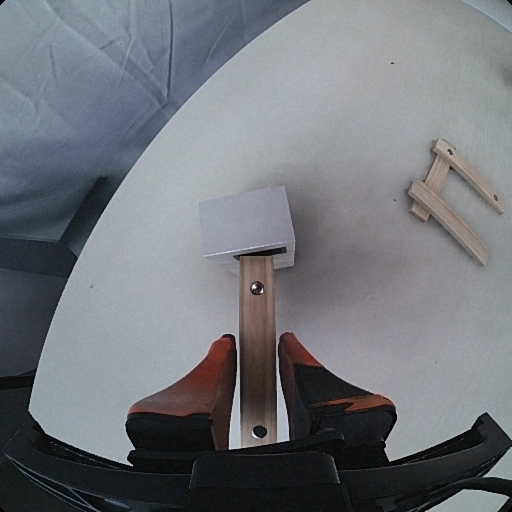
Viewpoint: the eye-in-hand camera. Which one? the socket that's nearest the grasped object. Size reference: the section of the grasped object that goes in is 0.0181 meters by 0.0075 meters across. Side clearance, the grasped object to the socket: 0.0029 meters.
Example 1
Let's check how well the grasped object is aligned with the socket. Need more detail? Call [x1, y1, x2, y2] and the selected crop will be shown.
[200, 230, 370, 400]
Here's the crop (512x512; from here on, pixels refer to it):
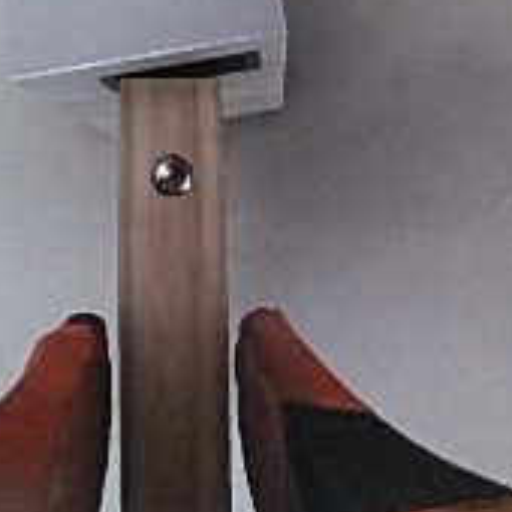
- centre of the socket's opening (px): (182, 72)
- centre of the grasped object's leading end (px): (169, 84)
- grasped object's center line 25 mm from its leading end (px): (171, 219)
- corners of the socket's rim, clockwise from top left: (111, 76), (245, 53), (248, 69), (126, 89)
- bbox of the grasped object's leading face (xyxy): [119, 77, 220, 91]
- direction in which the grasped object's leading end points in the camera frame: [-0.01, -0.93, 0.36]
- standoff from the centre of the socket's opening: 0.2 cm
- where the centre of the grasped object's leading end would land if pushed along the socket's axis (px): (167, 75)
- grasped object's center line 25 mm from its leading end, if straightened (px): (189, 220)
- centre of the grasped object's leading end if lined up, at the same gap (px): (184, 82)
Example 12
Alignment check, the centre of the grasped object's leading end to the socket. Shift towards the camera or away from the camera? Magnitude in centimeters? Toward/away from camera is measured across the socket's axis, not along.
Unclear from this view: probably between 0.2 cm towards and 0.9 cm away. I'd look again from closer, or from another side.
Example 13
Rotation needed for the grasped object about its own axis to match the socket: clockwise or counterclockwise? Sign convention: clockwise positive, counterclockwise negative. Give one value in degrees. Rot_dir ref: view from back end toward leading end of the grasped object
-11
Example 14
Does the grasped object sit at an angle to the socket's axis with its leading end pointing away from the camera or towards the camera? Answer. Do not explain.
away
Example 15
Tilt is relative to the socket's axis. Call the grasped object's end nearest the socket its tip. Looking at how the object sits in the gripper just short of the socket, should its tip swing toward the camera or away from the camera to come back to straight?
Its tip should swing 9° toward the camera.
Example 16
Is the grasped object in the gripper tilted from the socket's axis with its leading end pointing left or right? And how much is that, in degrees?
7 deg right
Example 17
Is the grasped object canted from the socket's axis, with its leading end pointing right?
yes
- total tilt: 12 deg
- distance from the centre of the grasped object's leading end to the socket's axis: 0.3 cm
